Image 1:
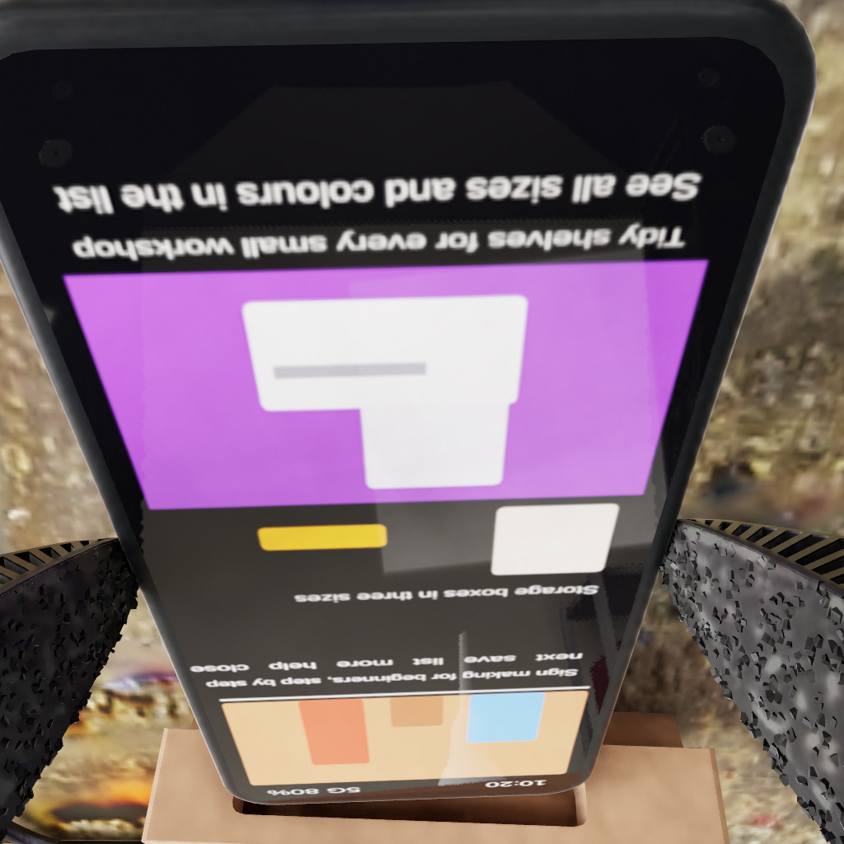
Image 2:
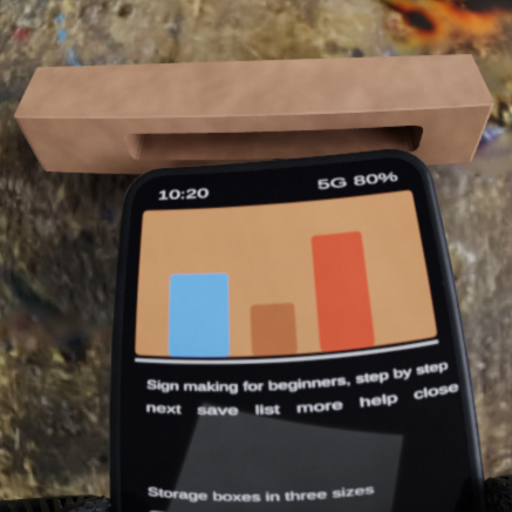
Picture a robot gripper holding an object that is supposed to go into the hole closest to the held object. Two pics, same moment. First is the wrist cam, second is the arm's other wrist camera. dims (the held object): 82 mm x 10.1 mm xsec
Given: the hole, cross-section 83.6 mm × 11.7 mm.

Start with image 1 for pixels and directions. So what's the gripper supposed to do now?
Swing the object's rear end 11° down in the image, pivoting on its leading end. Roll it 4° clockwise, as seen from its rear end. Move the object 2 mm down in the image. Then slide it straight in.
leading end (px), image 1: (409, 781)
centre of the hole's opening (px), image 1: (410, 793)
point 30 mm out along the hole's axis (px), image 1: (411, 763)
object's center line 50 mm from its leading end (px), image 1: (405, 673)
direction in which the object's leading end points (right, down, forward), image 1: [0.01, 0.72, 0.70]
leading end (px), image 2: (274, 165)
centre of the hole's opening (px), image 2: (273, 145)
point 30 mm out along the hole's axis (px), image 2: (274, 241)
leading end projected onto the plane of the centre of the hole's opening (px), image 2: (274, 149)
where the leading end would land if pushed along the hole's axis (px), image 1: (409, 786)
